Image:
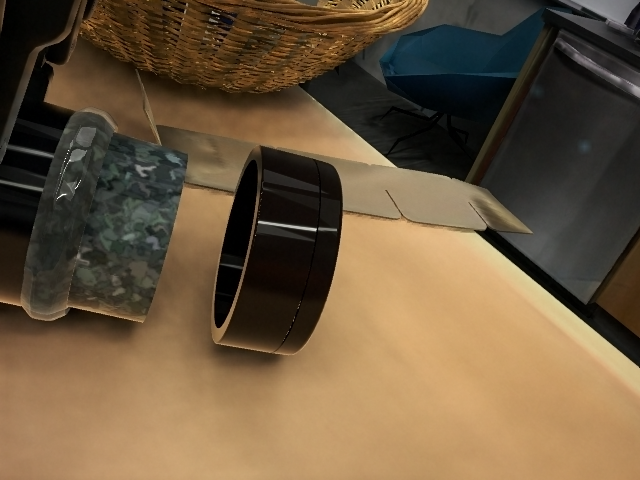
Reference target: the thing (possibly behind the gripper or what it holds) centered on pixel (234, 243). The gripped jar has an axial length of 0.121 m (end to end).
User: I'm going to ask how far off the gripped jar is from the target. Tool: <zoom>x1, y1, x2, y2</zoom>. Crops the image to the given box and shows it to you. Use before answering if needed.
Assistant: <zoom>0, 120, 360, 480</zoom>
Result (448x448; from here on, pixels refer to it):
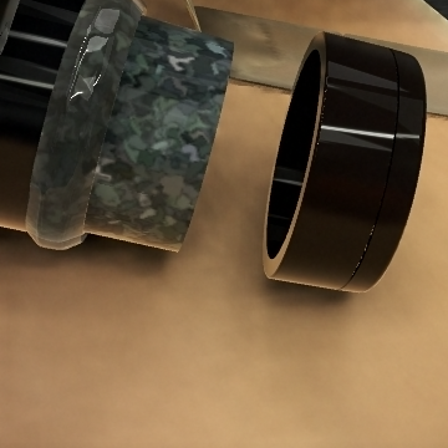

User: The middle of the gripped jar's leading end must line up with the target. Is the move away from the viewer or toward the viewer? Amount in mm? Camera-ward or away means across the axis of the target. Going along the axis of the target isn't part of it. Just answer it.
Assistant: 2.0 mm away

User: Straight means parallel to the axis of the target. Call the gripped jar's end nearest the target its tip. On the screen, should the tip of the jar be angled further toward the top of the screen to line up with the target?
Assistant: Yes

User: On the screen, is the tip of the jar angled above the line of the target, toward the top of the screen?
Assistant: No

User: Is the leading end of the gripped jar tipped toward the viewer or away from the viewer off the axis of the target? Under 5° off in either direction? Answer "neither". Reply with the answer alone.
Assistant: neither

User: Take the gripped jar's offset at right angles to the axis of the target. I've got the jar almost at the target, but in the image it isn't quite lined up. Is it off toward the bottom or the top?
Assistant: bottom

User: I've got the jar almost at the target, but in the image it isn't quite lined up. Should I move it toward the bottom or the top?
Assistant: top

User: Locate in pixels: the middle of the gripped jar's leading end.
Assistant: (204, 145)

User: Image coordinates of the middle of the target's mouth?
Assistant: (291, 153)

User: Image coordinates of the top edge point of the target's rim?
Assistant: (314, 48)

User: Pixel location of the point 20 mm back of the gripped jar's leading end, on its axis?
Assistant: (97, 118)

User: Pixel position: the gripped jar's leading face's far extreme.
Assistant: (199, 143)

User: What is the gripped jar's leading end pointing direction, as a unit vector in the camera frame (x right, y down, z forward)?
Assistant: [0.93, 0.25, 0.28]

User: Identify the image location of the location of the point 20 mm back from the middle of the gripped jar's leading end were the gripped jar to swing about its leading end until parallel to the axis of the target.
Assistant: (96, 123)

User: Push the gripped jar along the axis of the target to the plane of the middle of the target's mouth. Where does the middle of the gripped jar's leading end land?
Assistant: (291, 163)
